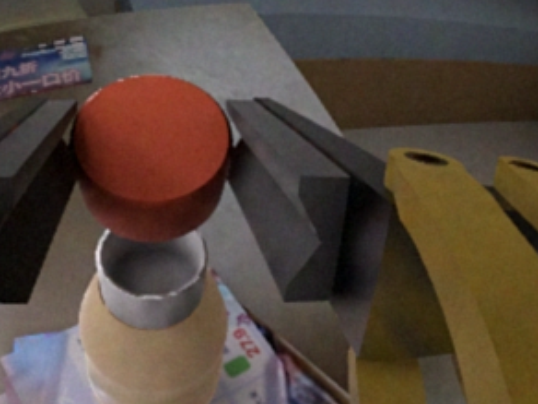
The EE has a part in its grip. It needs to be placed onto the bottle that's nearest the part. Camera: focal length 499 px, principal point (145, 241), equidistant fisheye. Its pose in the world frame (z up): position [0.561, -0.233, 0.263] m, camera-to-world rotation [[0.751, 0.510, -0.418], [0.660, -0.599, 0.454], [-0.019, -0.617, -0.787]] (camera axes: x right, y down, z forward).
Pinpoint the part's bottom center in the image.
(151, 174)
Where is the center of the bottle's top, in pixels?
(152, 253)
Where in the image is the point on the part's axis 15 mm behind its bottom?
(151, 144)
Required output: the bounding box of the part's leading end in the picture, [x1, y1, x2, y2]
[79, 116, 224, 242]
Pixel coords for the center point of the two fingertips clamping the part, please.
(151, 135)
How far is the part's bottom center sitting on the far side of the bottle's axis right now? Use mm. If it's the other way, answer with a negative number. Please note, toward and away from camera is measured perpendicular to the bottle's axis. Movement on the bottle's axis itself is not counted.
2.5
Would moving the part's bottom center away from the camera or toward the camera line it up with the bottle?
Toward
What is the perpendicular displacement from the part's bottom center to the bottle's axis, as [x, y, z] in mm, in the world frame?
[1.5, -2.0, 0.0]
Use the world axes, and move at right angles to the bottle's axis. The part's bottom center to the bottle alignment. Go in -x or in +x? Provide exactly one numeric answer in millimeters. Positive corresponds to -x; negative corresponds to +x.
-1.5
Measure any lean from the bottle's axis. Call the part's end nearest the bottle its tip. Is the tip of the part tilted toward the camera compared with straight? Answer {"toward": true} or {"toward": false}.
{"toward": false}
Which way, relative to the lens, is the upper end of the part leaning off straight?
Toward the lens
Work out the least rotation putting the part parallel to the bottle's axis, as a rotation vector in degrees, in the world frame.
[-12, -10, 0]
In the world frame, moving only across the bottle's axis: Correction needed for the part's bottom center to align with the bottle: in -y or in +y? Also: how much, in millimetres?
2.0 mm -y
